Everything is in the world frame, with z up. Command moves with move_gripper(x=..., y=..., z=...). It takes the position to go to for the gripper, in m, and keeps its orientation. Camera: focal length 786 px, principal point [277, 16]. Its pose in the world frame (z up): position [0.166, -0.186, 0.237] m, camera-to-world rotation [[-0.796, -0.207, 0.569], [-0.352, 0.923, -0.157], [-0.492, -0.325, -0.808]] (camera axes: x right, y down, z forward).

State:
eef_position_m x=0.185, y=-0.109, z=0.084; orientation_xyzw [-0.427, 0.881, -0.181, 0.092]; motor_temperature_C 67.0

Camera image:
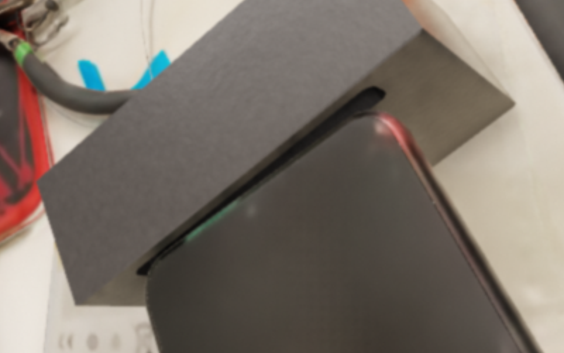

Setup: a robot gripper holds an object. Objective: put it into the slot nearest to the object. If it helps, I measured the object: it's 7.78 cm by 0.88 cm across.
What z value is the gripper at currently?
0.084 m
